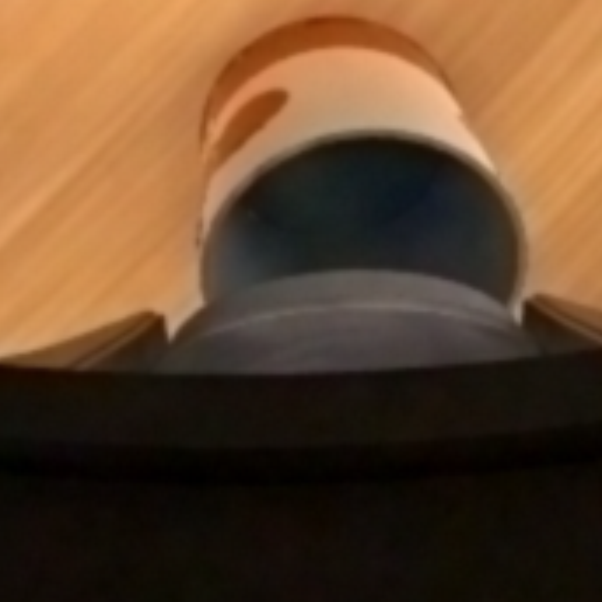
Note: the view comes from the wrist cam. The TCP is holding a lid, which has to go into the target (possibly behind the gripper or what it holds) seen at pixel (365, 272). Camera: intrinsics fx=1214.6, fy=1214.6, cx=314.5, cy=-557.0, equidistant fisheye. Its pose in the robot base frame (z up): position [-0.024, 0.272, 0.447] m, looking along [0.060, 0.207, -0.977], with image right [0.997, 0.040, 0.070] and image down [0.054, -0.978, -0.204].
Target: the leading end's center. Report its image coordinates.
[346, 364]
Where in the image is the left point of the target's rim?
[210, 299]
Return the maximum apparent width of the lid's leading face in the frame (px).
359 px
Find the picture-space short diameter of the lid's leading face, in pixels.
171 px
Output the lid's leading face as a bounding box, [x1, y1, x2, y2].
[166, 268, 523, 440]
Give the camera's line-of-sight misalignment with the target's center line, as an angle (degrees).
28 degrees
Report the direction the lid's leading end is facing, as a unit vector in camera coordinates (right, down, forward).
[-0.02, -0.26, 0.97]
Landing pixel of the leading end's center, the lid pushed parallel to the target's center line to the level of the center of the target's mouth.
[328, 273]
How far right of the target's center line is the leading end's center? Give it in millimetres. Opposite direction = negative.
-5
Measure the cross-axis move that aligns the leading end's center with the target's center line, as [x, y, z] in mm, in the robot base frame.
[5.0, 0.1, 0.0]
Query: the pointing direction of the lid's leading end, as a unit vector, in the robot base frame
[0.02, 0.45, -0.89]
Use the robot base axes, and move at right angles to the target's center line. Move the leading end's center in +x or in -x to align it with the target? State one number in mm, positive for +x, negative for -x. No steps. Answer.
5
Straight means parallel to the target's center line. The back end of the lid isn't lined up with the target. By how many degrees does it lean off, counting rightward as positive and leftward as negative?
-7°
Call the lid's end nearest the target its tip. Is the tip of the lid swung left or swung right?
It's swung right.
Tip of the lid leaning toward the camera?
Yes
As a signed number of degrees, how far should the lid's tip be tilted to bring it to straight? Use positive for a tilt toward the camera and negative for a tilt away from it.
-26°
